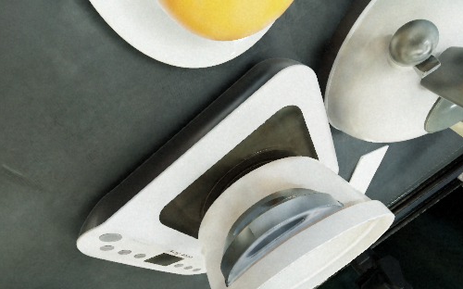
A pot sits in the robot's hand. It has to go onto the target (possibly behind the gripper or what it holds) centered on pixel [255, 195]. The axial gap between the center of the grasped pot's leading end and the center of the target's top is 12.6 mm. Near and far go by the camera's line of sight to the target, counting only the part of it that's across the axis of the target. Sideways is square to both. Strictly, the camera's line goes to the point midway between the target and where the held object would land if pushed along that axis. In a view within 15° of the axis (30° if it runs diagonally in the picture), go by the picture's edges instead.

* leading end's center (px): (260, 205)
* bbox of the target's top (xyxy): [102, 47, 342, 267]
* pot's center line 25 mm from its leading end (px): (279, 233)
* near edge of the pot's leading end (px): (238, 177)
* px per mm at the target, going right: 1.3
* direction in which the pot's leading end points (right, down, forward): [-0.46, -0.71, 0.53]
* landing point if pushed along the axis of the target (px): (251, 193)
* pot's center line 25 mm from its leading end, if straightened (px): (280, 231)
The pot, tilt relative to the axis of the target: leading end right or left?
right
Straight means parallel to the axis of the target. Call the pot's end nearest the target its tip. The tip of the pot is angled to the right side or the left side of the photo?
It is angled to the right side.
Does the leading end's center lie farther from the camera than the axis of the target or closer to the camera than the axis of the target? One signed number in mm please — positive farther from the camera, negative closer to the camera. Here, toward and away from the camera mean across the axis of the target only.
-6.2
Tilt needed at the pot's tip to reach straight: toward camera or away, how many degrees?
Away, 3°
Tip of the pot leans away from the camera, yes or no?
No
